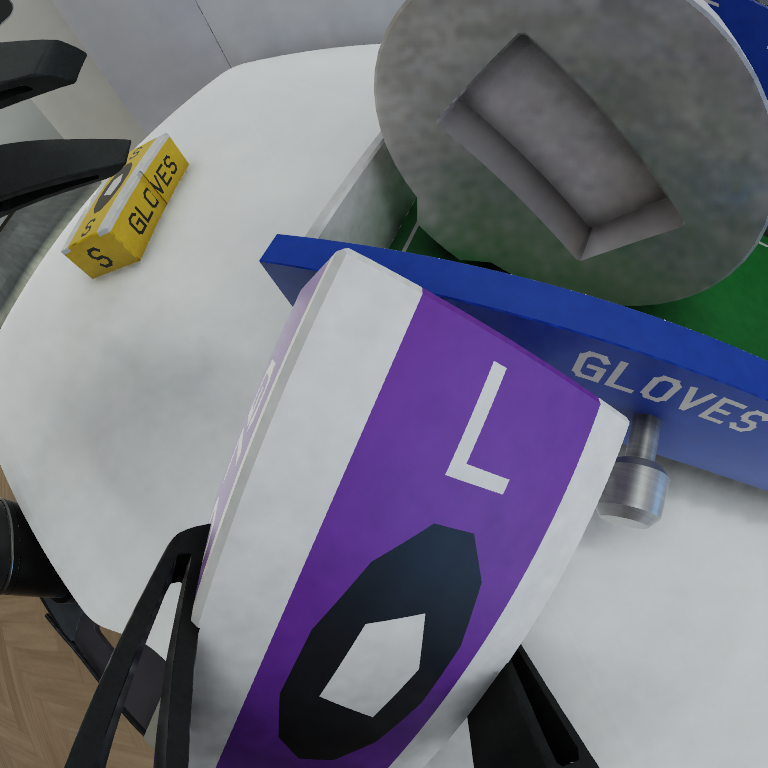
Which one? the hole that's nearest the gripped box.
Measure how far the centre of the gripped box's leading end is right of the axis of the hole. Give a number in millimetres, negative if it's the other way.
-0.4
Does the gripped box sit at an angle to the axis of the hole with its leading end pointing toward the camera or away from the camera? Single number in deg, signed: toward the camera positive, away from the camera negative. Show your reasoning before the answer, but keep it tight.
If it were straight, the gripped box would be seen about 66° from end-on
It's seen about 79° from end-on
Its rear end leans 79 - 66 = 13° away from the camera, so its leading end points toward the camera
Answer: 13
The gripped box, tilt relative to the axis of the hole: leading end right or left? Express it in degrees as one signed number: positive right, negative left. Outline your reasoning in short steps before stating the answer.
Leading end at (464, 346)
50 mm back along its center line: (369, 558)
If it were straight, that would be at (338, 560)
The difference has a component of 26.4 px right
At about 4.89 px/mm, that's 26.4 / 4.89 = 5.4 mm
Its rear end leans asin(5.4 / 50) = 6° that way, so its leading end points left
Answer: -6
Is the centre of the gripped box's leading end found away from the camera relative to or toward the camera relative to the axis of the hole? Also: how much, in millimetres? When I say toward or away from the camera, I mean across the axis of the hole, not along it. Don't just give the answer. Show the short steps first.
Leading end at (464, 346), hole at (560, 163)
Gap along the axis ≈ 66.1 mm
Pushed straight in, it lands at (555, 171)
Its miss has a component of 10.3 px away from the camera
Scale that way ≈ 2.55 px/mm
Offset = 10.3 / 2.55 = 4.0 mm
Answer: 4.0 mm away
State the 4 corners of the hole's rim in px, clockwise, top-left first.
(521, 30), (686, 225), (578, 261), (434, 122)
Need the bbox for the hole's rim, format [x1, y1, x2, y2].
[434, 30, 686, 261]
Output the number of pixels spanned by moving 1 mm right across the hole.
3.5
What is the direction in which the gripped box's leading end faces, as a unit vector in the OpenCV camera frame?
[0.40, -0.92, 0.03]
